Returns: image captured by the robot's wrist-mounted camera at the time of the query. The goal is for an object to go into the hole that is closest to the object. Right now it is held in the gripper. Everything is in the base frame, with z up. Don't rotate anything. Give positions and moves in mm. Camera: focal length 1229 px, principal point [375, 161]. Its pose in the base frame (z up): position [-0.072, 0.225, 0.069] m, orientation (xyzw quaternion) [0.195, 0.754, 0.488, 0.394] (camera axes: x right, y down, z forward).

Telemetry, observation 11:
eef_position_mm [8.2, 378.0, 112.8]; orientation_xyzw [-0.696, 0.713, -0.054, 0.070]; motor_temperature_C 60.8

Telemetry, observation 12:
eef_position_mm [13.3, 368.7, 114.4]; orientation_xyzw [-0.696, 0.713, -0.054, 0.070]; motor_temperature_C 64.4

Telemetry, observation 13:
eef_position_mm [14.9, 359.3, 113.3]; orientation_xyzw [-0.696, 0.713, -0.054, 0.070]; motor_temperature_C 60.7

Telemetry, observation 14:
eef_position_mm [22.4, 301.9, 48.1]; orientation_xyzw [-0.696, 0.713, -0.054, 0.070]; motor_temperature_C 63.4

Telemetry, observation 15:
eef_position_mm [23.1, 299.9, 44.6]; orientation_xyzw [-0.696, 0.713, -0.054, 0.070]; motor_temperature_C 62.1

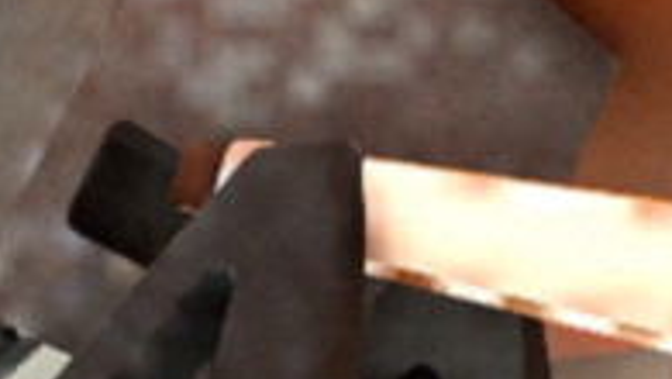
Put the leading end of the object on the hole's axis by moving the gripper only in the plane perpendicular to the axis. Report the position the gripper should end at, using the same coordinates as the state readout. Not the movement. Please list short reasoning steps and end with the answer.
Now at [23.1, 299.9, 44.6]
Move by [0.0, -4.2, 5.4]
x: 23.1 + 0.0 = 23.1
y: 299.9 - 4.2 = 295.7
z: 44.6 + 5.4 = 50.0
Answer: [23.1, 295.7, 50.0]
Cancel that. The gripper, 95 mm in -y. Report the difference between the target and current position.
[0.0, -95.0, 0.0]
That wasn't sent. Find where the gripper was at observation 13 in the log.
[14.9, 359.3, 113.3]
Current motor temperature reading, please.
62.1 C
